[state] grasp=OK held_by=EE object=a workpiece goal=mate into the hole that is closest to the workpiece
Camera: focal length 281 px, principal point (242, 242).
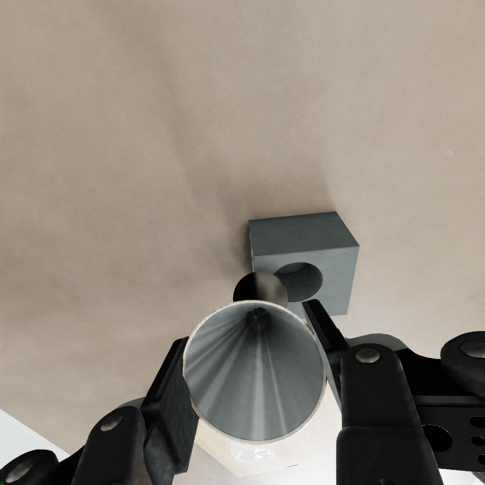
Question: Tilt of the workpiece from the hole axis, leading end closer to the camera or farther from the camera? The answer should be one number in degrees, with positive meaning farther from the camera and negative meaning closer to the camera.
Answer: 35
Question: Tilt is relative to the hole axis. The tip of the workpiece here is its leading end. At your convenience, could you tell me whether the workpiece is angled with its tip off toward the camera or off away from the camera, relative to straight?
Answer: Away
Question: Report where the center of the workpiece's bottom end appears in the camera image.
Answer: (260, 298)
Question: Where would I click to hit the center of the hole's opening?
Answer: (295, 283)
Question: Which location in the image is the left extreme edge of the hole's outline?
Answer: (269, 288)
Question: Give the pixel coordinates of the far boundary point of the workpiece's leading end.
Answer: (266, 325)
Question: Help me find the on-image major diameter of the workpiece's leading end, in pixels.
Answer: 55
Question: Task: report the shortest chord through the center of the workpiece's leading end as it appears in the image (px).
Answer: 54
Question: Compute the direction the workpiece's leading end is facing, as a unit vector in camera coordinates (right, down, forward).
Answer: [0.08, -0.01, 1.00]
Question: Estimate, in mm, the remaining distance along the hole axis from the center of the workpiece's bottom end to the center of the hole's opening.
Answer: 14.2 mm
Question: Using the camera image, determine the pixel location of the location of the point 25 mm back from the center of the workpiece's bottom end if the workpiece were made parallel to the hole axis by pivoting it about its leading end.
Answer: (264, 326)
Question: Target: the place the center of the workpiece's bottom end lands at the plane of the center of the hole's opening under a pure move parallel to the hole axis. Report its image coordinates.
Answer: (258, 285)
